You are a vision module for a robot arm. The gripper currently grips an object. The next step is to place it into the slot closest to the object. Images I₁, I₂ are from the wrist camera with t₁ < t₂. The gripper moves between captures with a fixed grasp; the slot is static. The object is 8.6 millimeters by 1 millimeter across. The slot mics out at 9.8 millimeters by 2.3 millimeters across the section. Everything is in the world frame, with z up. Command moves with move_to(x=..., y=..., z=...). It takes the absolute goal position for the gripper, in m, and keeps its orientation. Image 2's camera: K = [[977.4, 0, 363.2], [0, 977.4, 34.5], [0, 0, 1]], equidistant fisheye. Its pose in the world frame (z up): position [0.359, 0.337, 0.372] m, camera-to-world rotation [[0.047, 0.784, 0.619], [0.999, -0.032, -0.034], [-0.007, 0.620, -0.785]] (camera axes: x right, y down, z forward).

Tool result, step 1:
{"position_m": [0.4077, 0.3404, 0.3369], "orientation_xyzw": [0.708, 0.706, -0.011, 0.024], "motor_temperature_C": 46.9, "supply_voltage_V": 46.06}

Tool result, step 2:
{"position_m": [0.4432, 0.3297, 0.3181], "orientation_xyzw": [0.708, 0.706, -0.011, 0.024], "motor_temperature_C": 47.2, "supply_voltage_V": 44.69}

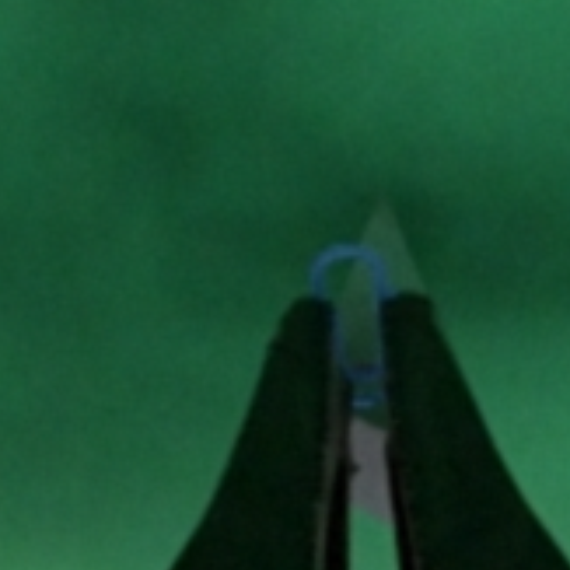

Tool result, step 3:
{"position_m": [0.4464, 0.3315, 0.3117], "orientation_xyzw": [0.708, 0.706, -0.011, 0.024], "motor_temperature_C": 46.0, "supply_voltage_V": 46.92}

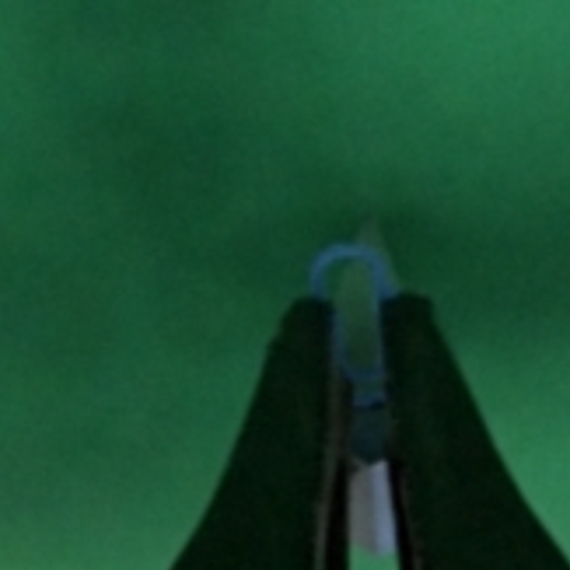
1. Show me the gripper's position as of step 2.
[0.4432, 0.3297, 0.3181]

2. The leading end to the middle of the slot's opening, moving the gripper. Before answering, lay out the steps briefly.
Now at [0.4464, 0.3315, 0.3117]
Move by [0.0029, 0.0006, -0.0019]
x: 0.4464 + 0.0029 = 0.4493
y: 0.3315 + 0.0006 = 0.3321
z: 0.3117 - 0.0019 = 0.3098
=> move_to(x=0.4493, y=0.3321, z=0.3098)
